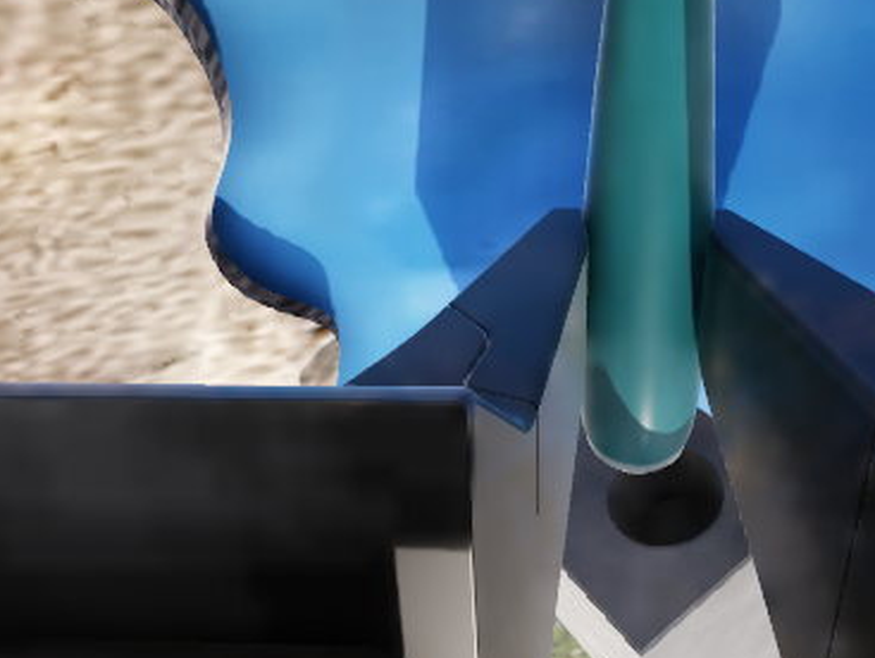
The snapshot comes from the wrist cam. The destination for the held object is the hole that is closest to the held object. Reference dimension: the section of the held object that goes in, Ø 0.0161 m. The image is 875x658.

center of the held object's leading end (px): (635, 442)
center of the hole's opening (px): (664, 494)
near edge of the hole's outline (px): (680, 544)
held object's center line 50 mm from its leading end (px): (652, 132)
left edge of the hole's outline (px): (607, 511)
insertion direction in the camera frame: [0.29, 0.80, 0.53]
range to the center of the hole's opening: 13.8 cm
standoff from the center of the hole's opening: 12 mm
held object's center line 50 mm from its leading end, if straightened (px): (538, 143)
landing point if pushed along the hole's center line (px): (653, 498)
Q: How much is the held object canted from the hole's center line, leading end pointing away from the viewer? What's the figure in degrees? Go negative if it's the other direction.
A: 3
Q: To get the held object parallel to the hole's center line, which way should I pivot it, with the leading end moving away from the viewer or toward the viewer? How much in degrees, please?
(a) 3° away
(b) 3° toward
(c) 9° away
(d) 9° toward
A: b
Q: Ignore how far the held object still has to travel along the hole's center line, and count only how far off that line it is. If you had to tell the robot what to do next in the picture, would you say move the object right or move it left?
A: I'd say move it right.
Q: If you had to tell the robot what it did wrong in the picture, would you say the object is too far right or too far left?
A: I'd say it's too far left.
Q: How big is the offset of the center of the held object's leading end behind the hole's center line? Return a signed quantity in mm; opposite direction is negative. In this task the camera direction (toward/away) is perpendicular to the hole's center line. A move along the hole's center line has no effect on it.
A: 0
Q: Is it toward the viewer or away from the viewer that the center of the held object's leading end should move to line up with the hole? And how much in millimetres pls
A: 0 mm
